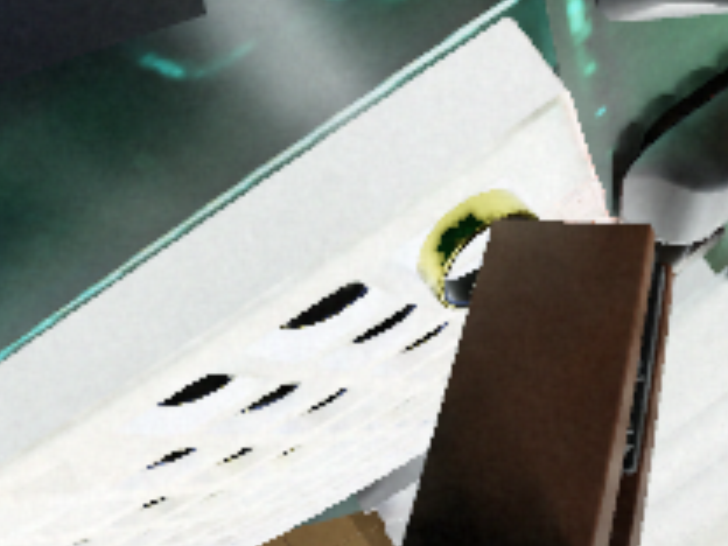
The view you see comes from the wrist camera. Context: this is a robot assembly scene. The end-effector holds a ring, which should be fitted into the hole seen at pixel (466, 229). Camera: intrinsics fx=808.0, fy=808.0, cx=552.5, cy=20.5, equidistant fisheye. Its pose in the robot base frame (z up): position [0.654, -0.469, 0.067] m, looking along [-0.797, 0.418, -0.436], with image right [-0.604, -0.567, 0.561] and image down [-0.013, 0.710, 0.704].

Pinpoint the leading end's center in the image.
(469, 238)
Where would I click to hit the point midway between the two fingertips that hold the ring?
(585, 252)
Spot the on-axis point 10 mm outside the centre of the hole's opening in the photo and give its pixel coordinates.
(494, 270)
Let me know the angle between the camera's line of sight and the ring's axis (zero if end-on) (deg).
58
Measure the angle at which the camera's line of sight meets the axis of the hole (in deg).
73
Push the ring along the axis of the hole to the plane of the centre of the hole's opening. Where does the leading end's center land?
(452, 212)
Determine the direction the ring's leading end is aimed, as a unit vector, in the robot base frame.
[-0.11, 0.28, -0.96]
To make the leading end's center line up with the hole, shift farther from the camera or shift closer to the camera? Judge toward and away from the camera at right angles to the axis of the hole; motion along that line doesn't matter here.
farther
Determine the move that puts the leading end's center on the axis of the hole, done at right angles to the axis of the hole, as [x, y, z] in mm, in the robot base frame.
[-10.3, 8.8, 0.0]
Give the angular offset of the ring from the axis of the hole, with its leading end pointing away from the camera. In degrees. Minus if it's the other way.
+15
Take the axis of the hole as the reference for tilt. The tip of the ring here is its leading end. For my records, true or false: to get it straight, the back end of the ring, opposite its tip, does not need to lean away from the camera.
False
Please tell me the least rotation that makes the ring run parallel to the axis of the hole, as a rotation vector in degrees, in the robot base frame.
[-16, -6, 0]
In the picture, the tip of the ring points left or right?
left
